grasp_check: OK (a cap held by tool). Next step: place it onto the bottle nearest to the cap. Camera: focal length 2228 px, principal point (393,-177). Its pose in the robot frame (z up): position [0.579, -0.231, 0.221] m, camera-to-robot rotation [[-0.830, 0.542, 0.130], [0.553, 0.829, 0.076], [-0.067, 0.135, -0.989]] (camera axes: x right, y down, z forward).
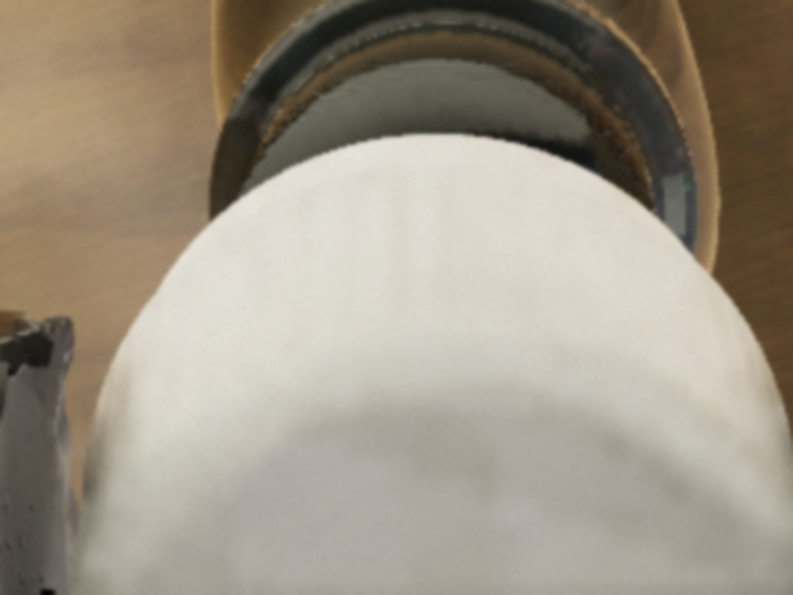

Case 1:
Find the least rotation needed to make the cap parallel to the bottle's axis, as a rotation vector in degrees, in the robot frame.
[6, 1, 0]
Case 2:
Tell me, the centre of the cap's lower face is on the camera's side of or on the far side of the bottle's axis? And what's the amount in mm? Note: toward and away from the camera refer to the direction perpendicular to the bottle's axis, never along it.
0 mm
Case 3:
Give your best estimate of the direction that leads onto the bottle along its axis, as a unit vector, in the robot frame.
[0.00, 0.00, -1.00]
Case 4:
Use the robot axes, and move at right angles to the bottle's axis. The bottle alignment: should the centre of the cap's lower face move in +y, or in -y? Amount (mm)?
-y, 1 mm
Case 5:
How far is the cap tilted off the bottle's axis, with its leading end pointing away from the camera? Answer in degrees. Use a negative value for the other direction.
-3.9
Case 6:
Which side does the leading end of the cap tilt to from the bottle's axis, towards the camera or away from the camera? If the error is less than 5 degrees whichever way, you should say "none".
none
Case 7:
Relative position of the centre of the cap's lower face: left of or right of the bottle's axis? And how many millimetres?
Right, 1 mm
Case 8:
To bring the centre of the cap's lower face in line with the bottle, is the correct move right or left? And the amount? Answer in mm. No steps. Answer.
Left, 1 mm
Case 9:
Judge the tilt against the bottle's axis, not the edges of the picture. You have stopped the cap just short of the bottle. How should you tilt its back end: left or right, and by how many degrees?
Left, 5.1°
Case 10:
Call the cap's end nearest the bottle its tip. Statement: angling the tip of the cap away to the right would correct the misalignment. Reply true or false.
true
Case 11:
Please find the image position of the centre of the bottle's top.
(439,298)
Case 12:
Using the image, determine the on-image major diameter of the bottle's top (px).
455 px
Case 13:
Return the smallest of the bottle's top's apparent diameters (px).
428 px
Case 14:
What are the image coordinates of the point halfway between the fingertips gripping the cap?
(436,400)
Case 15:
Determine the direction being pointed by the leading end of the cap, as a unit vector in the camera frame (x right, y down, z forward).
[-0.01, -0.21, 0.98]
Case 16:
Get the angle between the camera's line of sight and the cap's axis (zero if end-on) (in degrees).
27.5 degrees
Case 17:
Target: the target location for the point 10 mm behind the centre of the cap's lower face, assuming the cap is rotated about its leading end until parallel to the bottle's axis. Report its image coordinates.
(423,521)
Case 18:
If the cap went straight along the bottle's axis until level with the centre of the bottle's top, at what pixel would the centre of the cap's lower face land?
(449,307)
